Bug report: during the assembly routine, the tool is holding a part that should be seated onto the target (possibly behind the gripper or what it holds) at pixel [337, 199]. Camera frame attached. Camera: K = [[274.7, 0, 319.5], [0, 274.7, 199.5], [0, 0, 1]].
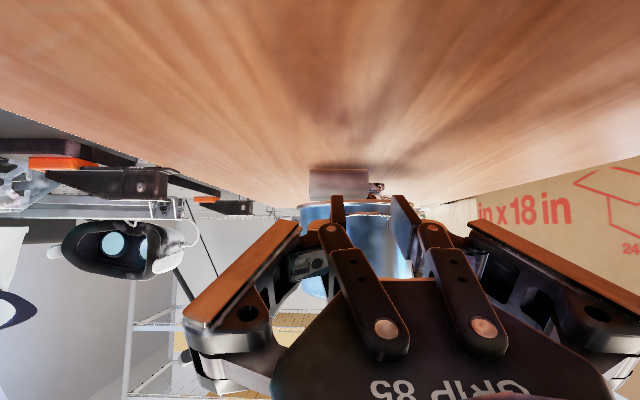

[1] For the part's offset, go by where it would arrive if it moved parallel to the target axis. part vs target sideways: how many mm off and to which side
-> 14 mm, right
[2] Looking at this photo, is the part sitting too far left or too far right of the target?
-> It's sitting too far right.
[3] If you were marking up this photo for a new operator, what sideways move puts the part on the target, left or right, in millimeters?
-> Left, 14 mm
